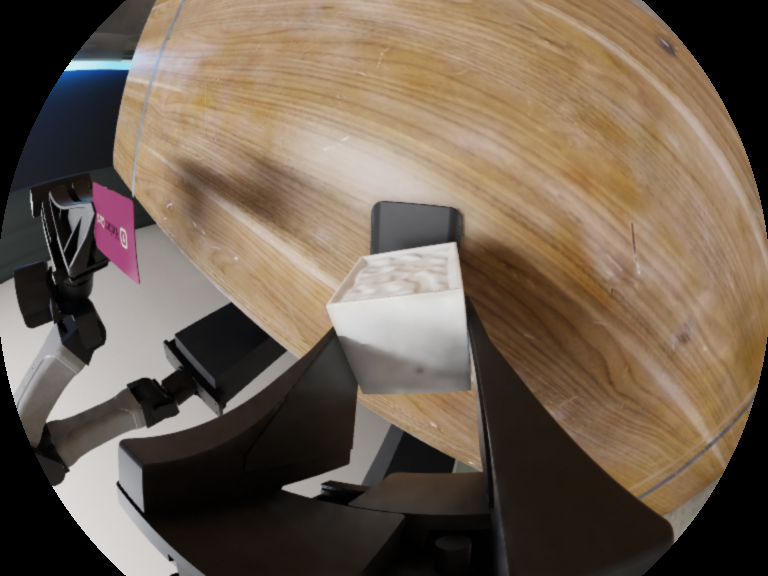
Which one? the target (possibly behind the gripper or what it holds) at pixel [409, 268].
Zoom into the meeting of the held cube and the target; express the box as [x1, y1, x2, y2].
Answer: [290, 110, 570, 390]
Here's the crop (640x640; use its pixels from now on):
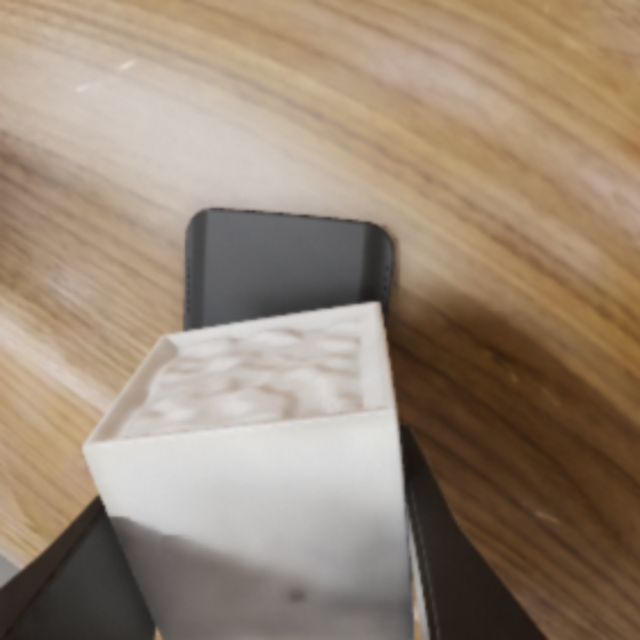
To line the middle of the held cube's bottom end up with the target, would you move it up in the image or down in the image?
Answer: up
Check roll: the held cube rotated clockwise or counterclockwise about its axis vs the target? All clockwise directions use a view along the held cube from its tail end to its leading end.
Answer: counterclockwise
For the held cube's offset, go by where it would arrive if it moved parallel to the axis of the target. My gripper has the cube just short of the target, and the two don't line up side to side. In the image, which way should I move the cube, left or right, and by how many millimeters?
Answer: Left, 13.4 mm
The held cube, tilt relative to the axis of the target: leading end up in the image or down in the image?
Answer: up
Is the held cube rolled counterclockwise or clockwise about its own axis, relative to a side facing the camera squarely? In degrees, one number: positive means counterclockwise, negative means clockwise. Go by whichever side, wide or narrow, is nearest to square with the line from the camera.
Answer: 20
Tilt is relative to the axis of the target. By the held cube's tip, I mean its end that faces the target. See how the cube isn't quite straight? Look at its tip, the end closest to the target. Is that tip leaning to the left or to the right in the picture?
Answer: Left
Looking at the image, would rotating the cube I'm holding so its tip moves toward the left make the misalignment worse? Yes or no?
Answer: Yes
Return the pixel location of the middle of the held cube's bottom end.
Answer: (288, 415)
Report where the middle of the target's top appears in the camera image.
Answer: (274, 362)
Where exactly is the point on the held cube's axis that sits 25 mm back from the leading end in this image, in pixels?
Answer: (277, 471)
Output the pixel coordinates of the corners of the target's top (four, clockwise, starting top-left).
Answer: (200, 207), (373, 223), (338, 506), (192, 474)
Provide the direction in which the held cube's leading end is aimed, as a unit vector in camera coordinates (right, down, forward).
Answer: [0.20, -0.47, 0.86]
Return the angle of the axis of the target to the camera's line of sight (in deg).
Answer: 23
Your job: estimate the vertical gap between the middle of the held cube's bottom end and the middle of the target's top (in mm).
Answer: 34.2
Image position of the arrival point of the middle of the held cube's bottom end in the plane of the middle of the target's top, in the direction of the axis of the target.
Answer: (316, 374)
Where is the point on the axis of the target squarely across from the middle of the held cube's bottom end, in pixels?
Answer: (238, 401)
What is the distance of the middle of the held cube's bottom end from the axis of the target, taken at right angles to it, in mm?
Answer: 13.6
